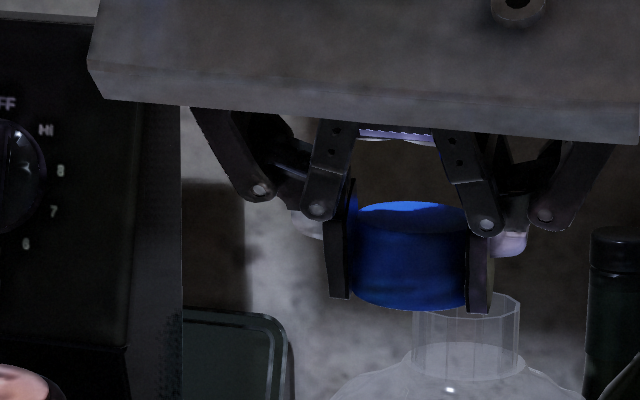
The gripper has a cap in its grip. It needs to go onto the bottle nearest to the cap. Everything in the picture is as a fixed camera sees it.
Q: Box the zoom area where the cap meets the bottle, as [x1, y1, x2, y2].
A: [270, 60, 610, 400]
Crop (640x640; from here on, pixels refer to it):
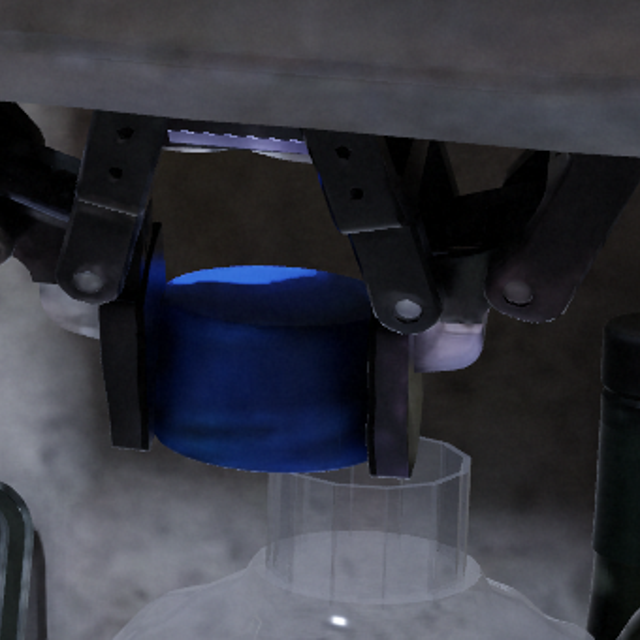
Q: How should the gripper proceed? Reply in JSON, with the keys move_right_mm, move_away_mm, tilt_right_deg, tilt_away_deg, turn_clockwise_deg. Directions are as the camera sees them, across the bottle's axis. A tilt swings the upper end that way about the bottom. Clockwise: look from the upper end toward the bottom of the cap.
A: {"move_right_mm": 17.8, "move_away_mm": 7.7, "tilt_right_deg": -1, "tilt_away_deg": 1, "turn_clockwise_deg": 0}
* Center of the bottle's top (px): x=370, y=458
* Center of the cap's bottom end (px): x=271, y=438
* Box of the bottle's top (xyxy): [269, 430, 470, 488]
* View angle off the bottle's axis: 73 degrees
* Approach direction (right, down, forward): [-0.02, 0.97, 0.24]
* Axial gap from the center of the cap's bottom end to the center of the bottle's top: 5.3 mm
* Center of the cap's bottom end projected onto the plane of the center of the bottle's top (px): x=270, y=467
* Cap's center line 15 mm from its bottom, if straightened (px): x=273, y=356
